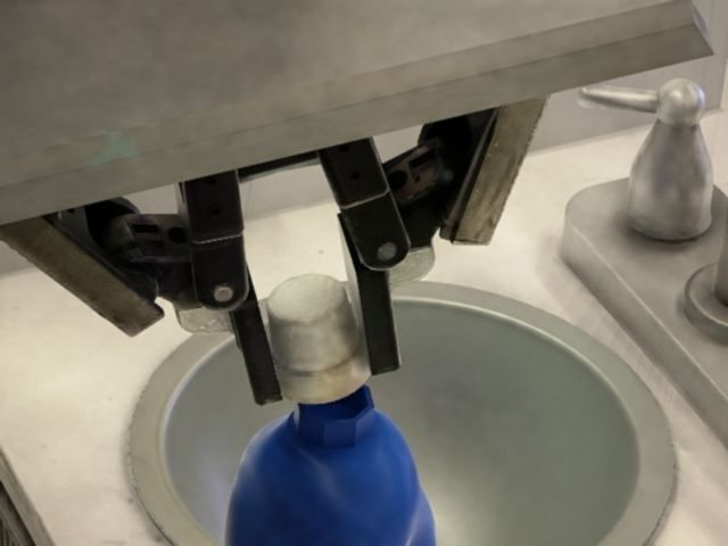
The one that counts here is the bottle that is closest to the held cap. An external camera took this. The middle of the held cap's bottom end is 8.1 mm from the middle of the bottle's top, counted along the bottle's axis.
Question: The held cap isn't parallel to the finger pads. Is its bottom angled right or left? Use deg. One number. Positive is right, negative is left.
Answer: -1

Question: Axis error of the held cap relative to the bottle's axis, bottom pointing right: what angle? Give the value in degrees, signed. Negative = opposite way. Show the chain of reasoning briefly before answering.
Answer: Bottom at [322, 372]
20 mm back along its center line: [308, 308]
If it were straight, that would be at [325, 306]
The difference has a component of 16.3 px left
At about 4.2 px/mm, that's 16.3 / 4.2 = 3.9 mm
Its rear end leans asin(3.9 / 20) = 11° that way, so its bottom points right
Answer: 11

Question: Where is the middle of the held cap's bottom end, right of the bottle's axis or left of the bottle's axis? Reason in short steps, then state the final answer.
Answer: Bottom at [322, 372], bottle at [334, 398]
Gap along the axis ≈ 8.1 mm
Pushed straight on, it lands at [321, 398]
Its miss has a component of 13.0 px left
Scale that way ≈ 4.09 px/mm
Offset = 13.0 / 4.09 = 3.2 mm
Answer: left

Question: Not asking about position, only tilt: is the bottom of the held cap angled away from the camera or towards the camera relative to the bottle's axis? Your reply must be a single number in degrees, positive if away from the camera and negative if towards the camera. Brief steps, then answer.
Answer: Bottom at [322, 372]
20 mm back along its center line: [308, 308]
If it were straight, that would be at [325, 306]
The difference has a component of 1.5 px towards the camera
At about 2.52 px/mm, that's 1.5 / 2.52 = 0.6 mm
Its rear end leans asin(0.6 / 20) = 2° that way, so its bottom points away from the camera
Answer: 2

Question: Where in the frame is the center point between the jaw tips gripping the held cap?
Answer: [320, 361]

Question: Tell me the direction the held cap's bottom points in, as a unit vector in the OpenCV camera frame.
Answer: [0.15, 0.78, 0.60]

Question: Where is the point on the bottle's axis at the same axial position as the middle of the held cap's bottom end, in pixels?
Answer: [335, 372]
